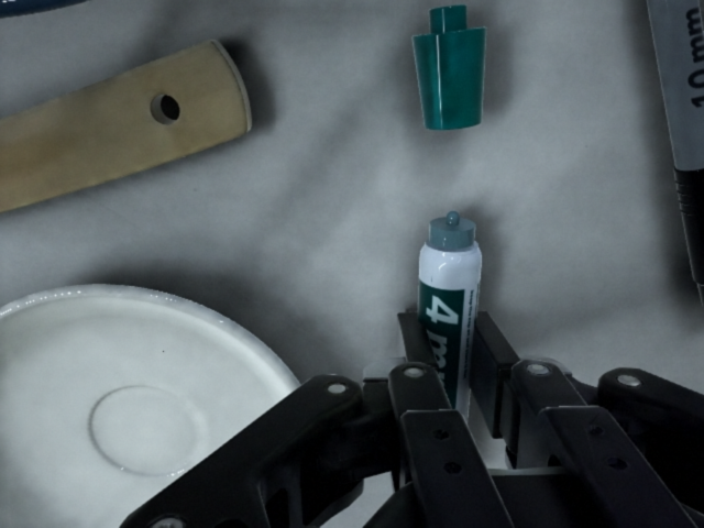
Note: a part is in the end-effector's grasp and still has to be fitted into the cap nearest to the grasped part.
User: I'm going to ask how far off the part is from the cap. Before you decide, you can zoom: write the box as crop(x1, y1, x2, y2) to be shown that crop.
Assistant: crop(280, 30, 640, 390)
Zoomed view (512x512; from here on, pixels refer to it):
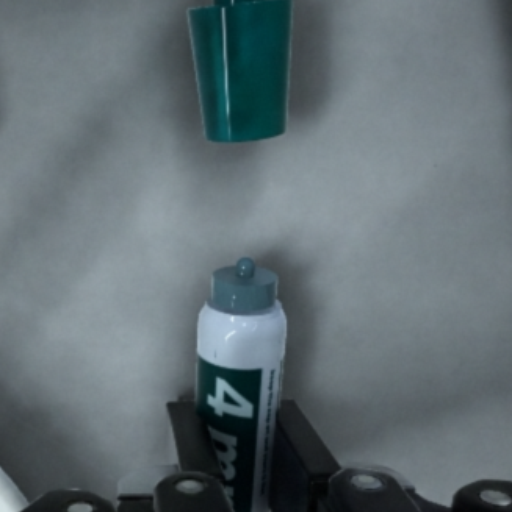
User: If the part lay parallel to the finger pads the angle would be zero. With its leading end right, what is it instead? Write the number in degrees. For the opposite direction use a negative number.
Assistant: +0.1
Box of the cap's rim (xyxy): [209, 128, 282, 141]
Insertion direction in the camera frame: [-0.12, -0.92, -0.38]
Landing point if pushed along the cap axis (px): (240, 136)
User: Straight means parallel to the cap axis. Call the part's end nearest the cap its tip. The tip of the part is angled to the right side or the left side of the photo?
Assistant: It is angled to the right side.
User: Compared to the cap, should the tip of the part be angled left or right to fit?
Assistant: Left.
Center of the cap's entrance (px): (245, 134)
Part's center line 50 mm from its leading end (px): (231, 476)
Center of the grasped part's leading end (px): (246, 257)
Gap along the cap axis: 23.0 mm
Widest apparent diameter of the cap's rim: 73 px
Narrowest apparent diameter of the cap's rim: 12 px
